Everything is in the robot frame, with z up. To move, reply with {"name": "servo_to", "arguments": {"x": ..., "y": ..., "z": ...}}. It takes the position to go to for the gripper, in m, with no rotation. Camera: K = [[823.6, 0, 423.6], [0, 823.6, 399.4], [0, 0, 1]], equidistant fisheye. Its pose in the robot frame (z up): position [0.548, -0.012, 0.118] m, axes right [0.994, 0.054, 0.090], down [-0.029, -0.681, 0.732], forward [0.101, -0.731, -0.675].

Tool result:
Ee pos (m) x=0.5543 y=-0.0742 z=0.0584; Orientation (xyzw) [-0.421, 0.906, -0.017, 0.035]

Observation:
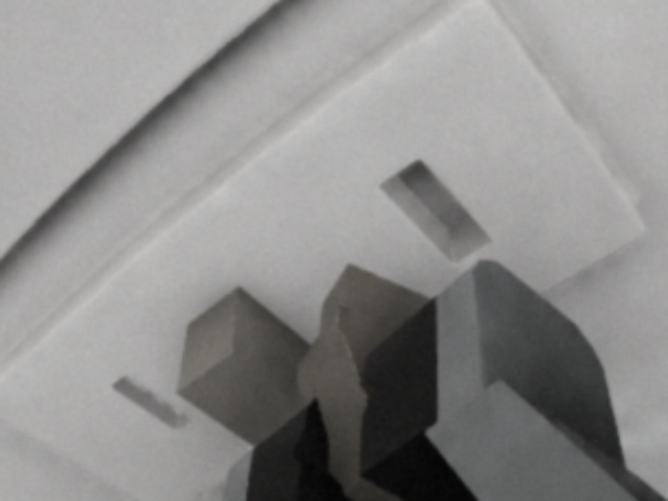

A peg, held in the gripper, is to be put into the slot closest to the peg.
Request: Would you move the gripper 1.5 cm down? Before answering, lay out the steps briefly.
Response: Now at x=0.5543 y=-0.0742 z=0.0584
Move by x=0.0000 y=0.0000 z=-0.0150
x: 0.5543 + 0.0000 = 0.5543
y: -0.0742 + 0.0000 = -0.0742
z: 0.0584 - 0.0150 = 0.0434
Final answer: {"name": "servo_to", "arguments": {"x": 0.5543, "y": -0.0742, "z": 0.0434}}
